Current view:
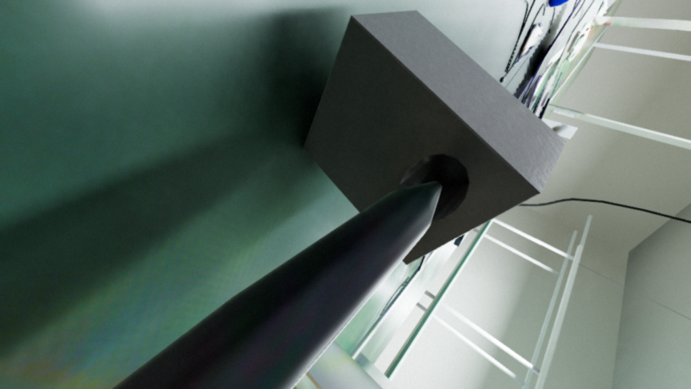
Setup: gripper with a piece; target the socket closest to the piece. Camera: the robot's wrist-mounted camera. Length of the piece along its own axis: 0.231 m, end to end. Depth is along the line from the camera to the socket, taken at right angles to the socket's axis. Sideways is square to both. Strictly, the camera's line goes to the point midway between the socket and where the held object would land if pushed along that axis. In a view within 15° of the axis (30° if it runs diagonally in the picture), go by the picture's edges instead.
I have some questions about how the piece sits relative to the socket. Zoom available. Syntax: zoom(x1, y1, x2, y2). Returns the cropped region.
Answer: zoom(260, 9, 640, 389)
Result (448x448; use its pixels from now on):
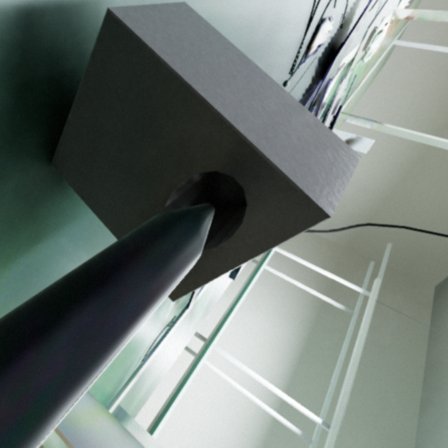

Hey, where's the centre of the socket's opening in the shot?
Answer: (200,214)

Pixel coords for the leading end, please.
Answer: (206,210)

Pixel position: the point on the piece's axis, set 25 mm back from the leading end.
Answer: (159,252)

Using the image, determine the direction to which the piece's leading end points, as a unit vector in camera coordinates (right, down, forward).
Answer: [0.73, -0.53, 0.43]

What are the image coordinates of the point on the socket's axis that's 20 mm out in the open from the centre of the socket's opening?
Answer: (170,242)

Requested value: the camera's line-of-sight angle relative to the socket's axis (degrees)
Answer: 39

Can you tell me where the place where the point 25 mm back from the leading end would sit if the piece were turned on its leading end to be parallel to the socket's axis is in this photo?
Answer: (167,247)

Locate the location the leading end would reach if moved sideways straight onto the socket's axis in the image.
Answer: (197,216)

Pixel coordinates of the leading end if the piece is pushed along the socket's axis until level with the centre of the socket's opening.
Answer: (208,208)

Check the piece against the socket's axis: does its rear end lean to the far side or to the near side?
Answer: far side

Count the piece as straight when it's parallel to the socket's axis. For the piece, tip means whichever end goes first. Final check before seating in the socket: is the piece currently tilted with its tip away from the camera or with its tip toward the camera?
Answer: It is tilted with its tip 11° toward the camera.

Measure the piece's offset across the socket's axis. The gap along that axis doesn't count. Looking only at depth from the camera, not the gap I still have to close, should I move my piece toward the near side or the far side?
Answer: Toward the far side.

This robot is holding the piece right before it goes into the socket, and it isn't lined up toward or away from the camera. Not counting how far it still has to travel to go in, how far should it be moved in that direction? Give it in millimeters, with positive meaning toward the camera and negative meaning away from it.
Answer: -5 mm

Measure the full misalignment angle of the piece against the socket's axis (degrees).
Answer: 11
